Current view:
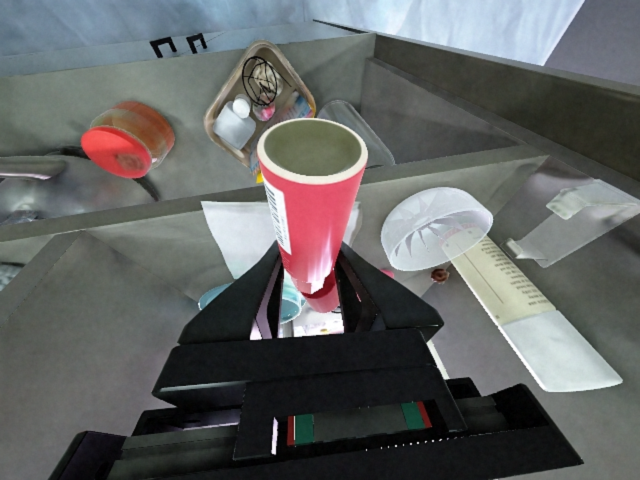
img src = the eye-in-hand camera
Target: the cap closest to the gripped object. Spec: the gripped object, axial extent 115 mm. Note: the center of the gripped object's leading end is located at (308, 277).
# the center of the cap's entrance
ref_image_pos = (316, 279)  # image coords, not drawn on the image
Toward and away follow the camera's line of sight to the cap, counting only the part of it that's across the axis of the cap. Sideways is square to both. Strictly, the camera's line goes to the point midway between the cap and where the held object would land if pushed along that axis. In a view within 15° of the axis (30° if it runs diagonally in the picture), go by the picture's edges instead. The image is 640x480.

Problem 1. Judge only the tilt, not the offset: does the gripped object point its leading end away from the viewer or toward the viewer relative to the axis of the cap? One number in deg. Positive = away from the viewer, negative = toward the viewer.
14

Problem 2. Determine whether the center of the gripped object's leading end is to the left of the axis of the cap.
Yes

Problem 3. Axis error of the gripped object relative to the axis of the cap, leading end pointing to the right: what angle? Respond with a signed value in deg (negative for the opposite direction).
-11

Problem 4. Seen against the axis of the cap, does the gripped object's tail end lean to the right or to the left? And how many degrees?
Right, 11 degrees
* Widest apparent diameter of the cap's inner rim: 38 px
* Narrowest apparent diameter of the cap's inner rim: 33 px
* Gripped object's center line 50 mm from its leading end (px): (309, 246)
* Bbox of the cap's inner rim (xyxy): [298, 263, 334, 297]
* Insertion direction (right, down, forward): [0.21, 0.62, 0.75]
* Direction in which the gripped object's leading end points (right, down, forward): [-0.06, 0.54, 0.84]
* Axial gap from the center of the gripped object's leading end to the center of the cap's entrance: 0.005 m
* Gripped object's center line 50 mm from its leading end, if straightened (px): (288, 239)
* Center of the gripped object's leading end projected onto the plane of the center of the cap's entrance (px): (310, 280)
